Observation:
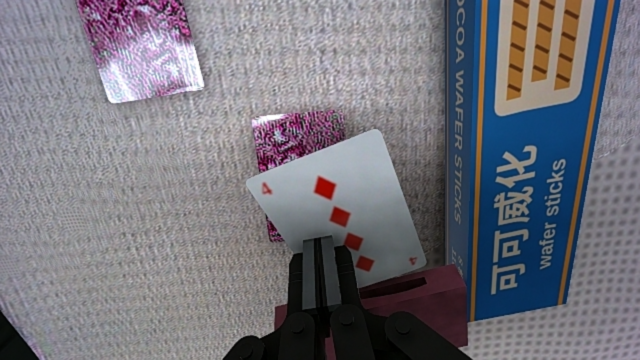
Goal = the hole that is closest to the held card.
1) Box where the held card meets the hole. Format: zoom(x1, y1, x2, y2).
zoom(260, 100, 520, 360)
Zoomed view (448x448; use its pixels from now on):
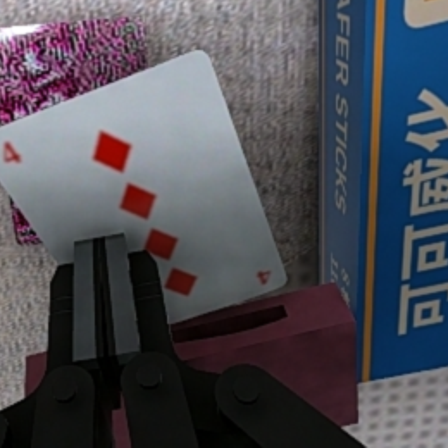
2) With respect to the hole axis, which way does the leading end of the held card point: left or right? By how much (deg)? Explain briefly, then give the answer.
Leading end at (199, 314)
50 mm back along its center line: (141, 205)
If it were straight, that would be at (166, 197)
The difference has a component of 25.5 px left
At about 3.9 px/mm, that's 25.5 / 3.9 = 6.5 mm
Its tail end leans asin(6.5 / 50) = 7° that way, so its leading end points right
Answer: 7° right
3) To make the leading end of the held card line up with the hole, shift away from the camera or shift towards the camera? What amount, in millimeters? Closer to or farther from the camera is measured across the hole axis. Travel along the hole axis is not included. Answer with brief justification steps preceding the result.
Leading end at (199, 314), hole at (187, 335)
Gap along the axis ≈ 5.3 mm
Pushed straight in, it lands at (202, 324)
Its miss has a component of 7.0 px away from the camera
Scale that way ≈ 2.82 px/mm
Offset = 7.0 / 2.82 = 2.5 mm
Answer: 2.5 mm towards
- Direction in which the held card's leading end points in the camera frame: [0.39, 0.73, 0.56]
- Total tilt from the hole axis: 8°
